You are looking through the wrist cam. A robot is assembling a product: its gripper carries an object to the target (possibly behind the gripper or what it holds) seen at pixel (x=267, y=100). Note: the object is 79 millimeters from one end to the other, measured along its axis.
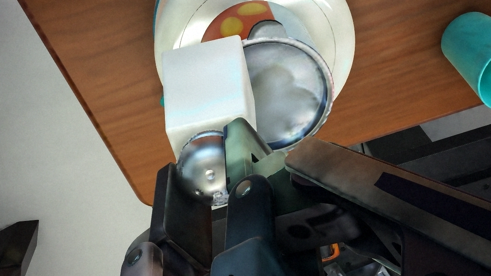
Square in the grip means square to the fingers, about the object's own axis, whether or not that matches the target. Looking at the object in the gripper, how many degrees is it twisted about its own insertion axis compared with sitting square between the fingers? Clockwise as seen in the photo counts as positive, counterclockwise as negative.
24°
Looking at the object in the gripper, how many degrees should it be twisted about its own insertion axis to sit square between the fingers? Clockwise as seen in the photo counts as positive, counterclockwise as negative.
-24°
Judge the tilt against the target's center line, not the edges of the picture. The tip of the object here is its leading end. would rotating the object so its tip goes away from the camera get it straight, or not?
yes
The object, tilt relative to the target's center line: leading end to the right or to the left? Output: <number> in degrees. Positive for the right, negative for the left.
0
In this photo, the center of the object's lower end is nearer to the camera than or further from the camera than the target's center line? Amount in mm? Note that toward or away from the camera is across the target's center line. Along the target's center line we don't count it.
17 mm nearer
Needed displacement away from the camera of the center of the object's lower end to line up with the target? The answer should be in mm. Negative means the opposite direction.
17
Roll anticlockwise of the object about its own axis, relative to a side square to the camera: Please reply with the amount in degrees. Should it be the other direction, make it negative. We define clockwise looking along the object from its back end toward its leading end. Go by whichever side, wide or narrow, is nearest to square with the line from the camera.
12
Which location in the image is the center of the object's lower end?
[209, 77]
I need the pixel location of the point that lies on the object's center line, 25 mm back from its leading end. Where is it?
[210, 105]
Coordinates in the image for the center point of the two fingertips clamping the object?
[216, 162]
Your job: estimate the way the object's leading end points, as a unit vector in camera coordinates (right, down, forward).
[-0.08, -0.56, 0.82]
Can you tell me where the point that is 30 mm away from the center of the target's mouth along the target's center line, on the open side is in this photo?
[276, 134]
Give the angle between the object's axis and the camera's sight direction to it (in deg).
27
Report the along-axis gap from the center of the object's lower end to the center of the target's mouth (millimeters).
1
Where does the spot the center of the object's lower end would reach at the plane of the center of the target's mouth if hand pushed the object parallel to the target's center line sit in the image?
[209, 76]
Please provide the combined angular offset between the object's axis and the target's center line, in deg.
2
